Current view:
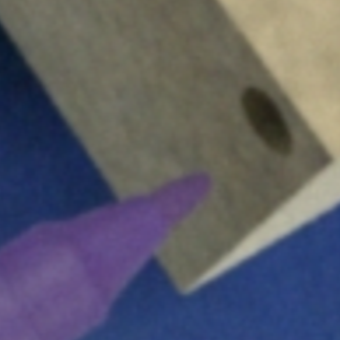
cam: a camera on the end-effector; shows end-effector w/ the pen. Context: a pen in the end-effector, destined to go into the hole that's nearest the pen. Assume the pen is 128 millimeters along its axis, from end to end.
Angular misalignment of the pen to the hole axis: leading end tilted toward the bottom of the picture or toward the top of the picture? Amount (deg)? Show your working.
Leading end at (210, 176)
20 mm back along its center line: (66, 272)
If it were straight, that would be at (61, 262)
The difference has a component of 10.8 px toward the bottom of the picture
At about 9.14 px/mm, that's 10.8 / 9.14 = 1.2 mm
Its tail end leans asin(1.2 / 20) = 3° that way, so its leading end points toward the top of the picture
Answer: Up, 3°
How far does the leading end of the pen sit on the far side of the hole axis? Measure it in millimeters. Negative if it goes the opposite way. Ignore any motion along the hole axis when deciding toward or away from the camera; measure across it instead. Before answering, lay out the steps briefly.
Leading end at (210, 176), hole at (266, 121)
Gap along the axis ≈ 5.5 mm
Pushed straight in, it lands at (250, 153)
Its miss has a component of 30.8 px further from the camera
Scale that way ≈ 3.55 px/mm
Offset = 30.8 / 3.55 = 8.7 mm
Answer: 8.7
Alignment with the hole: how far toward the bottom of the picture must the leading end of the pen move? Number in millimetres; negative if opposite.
-2.1
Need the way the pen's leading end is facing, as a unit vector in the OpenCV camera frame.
[0.84, -0.53, 0.14]
